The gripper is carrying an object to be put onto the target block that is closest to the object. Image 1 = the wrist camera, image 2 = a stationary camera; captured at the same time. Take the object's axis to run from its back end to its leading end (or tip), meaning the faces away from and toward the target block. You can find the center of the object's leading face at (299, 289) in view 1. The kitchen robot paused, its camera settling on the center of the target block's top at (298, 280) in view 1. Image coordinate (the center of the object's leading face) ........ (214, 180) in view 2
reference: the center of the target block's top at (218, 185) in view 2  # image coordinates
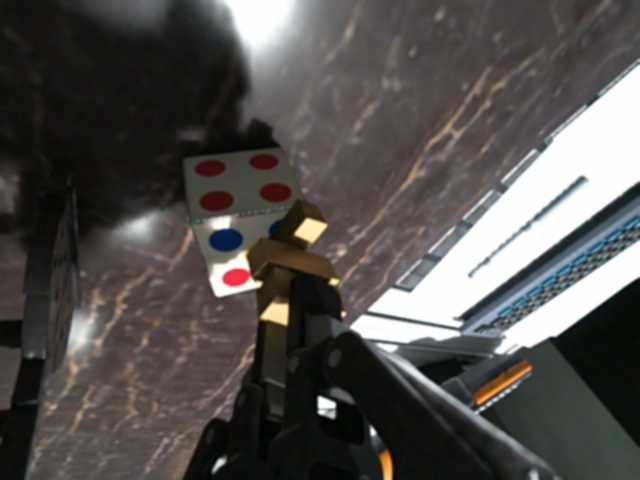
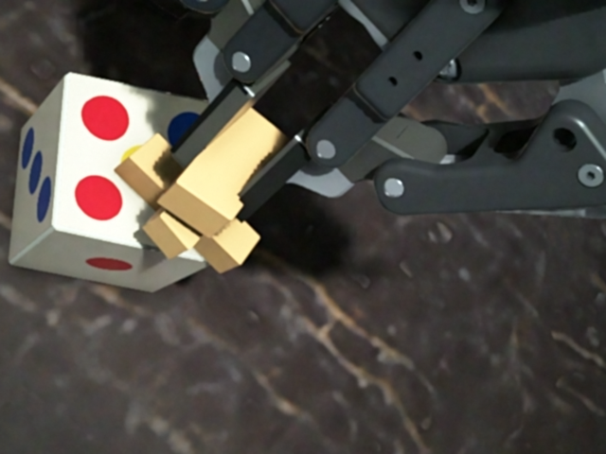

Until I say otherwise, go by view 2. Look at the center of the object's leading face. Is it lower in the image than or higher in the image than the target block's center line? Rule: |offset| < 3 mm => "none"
none
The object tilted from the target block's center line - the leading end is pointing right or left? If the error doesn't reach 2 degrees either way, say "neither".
neither
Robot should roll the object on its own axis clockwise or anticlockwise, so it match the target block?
clockwise
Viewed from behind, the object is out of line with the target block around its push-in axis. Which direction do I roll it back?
Clockwise
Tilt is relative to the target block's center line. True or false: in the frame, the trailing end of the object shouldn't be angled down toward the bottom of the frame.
False
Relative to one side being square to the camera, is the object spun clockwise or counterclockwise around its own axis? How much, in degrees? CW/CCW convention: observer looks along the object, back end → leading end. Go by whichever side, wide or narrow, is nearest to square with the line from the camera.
7 degrees counterclockwise
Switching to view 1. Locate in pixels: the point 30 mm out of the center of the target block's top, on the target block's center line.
(318, 338)
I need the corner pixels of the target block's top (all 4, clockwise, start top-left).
(267, 260), (340, 280), (323, 297), (250, 280)
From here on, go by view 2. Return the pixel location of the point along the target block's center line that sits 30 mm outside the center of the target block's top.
(266, 155)
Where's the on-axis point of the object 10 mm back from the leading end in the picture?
(229, 166)
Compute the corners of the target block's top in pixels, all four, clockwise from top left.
(244, 125), (273, 157), (190, 250), (158, 217)
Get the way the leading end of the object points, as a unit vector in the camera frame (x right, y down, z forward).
[-0.49, 0.35, 0.80]
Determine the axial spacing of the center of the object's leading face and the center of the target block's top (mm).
3
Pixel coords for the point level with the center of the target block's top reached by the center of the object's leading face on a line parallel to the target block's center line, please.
(210, 183)
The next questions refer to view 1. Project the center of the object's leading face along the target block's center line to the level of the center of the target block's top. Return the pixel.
(297, 284)
